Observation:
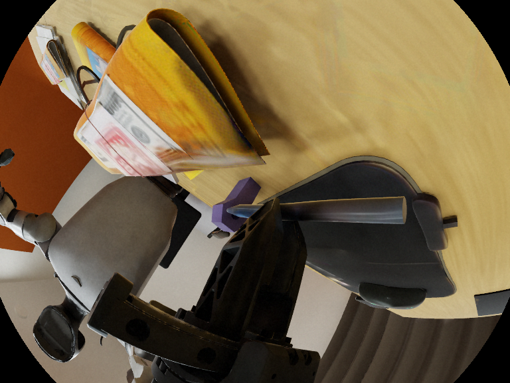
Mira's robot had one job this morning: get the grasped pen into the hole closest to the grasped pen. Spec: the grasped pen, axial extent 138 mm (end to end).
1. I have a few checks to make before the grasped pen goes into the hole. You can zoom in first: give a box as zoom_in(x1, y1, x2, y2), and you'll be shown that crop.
zoom_in(160, 180, 260, 280)
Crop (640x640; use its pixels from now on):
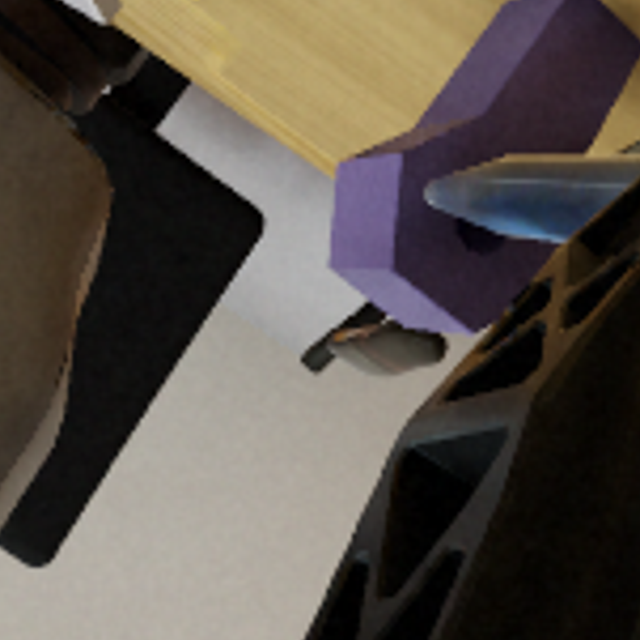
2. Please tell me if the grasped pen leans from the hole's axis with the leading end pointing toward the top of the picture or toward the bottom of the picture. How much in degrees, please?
2.7° up
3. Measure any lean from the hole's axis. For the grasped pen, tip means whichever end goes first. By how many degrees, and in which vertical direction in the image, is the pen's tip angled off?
2.7° up
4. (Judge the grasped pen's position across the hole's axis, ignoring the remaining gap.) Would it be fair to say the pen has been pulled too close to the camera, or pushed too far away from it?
pulled
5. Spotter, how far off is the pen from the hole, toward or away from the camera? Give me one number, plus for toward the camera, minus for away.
+7.9 mm
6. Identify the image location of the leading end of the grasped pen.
(437, 193)
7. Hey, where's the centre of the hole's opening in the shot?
(483, 222)
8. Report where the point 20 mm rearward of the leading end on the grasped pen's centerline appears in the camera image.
(507, 194)
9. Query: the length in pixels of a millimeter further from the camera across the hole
6.0
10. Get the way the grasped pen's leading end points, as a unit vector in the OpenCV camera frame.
[-0.55, 0.08, 0.83]
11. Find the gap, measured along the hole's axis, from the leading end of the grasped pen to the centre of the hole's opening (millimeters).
1.6
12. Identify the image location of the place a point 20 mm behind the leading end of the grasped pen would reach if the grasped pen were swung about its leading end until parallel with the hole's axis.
(511, 186)
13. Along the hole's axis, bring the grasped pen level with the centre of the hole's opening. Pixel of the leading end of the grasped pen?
(432, 193)
